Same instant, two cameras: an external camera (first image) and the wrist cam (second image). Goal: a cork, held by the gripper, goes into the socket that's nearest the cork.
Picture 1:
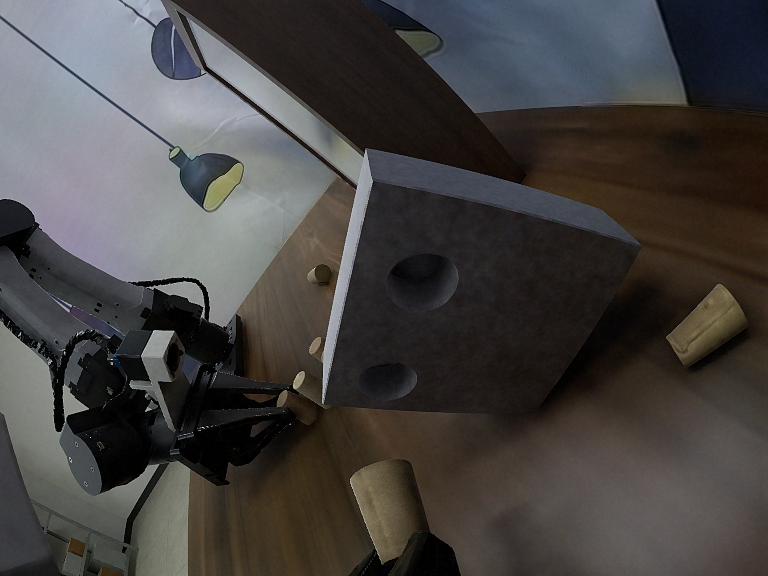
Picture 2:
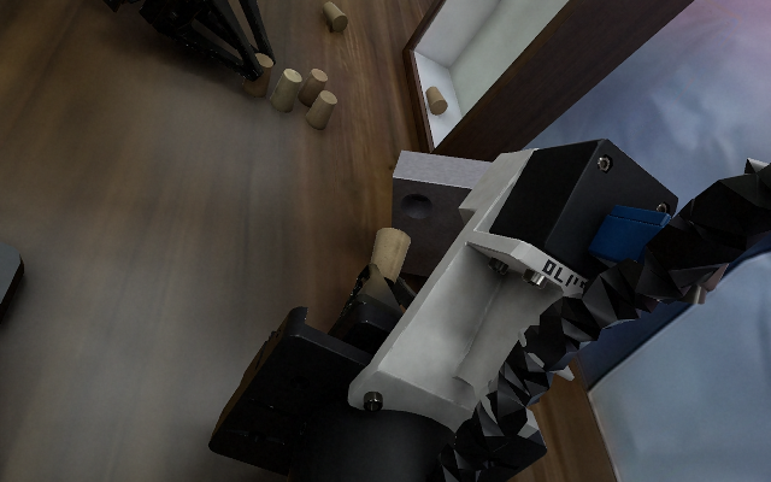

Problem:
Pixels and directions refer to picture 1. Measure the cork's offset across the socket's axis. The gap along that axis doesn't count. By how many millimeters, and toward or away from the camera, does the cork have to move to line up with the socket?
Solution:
7.2 mm toward the camera.
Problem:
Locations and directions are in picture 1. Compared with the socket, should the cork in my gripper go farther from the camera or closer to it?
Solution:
It should go closer to the camera.
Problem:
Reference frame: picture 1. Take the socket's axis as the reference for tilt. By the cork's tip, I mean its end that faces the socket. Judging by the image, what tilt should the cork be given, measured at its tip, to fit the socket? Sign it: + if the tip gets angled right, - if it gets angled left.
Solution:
11°
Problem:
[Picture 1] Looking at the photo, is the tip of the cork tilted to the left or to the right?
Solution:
To the left.
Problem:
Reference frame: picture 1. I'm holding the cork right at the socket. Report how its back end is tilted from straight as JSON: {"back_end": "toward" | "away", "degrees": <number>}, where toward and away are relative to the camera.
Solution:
{"back_end": "away", "degrees": 5}
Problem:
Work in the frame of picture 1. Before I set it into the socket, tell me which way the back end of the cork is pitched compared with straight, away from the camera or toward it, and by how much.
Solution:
Away from the camera by 5°
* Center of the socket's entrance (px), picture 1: x=387, y=382
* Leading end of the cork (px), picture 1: x=380, y=473
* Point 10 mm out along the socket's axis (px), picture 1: x=390, y=403
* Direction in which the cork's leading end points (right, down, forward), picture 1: [-0.28, -0.62, 0.73]
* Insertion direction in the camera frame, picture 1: [-0.09, -0.58, 0.81]
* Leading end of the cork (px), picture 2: x=393, y=237
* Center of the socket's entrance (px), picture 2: x=416, y=206
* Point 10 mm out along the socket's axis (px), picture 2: x=414, y=216
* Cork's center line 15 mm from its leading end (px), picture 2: x=387, y=258
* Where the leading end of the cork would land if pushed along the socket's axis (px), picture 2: x=404, y=200
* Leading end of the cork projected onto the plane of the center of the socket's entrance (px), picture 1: x=373, y=396
